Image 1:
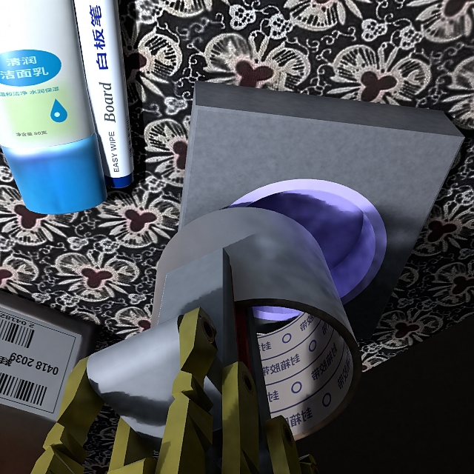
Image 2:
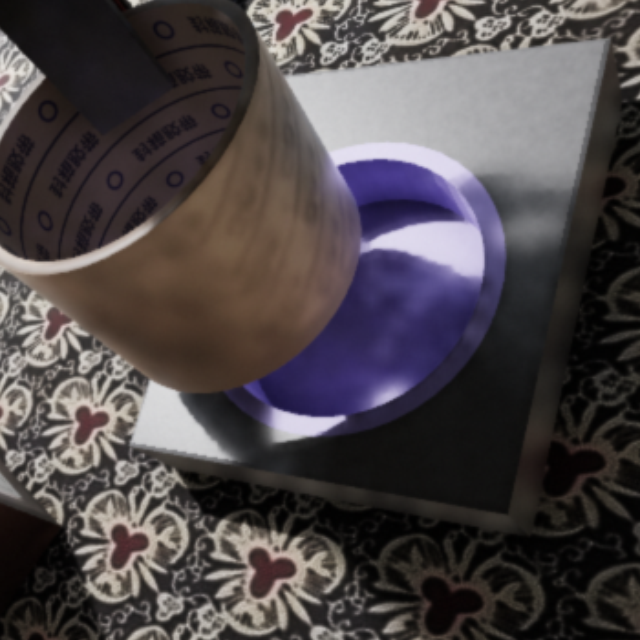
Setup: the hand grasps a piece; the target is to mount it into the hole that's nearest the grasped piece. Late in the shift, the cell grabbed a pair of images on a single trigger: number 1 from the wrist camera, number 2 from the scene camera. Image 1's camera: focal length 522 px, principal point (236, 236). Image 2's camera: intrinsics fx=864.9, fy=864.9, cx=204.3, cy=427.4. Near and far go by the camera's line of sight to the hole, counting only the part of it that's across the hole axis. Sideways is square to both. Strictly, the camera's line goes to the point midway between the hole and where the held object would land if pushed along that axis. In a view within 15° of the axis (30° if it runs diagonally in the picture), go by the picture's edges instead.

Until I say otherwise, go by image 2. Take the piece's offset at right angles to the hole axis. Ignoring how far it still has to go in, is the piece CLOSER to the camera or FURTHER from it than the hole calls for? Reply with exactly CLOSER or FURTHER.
FURTHER
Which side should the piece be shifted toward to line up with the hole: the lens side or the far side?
the lens side
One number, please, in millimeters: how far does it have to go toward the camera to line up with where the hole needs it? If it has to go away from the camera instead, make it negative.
+19.6 mm
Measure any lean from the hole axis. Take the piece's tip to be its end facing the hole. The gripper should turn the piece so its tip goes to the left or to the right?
So the tip goes to the right.
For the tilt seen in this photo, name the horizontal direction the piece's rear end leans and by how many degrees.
Right, 3°
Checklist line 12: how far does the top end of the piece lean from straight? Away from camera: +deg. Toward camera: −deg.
4°
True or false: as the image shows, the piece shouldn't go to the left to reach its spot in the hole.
True
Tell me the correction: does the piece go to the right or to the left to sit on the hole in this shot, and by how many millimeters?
To the right, 18.7 millimeters
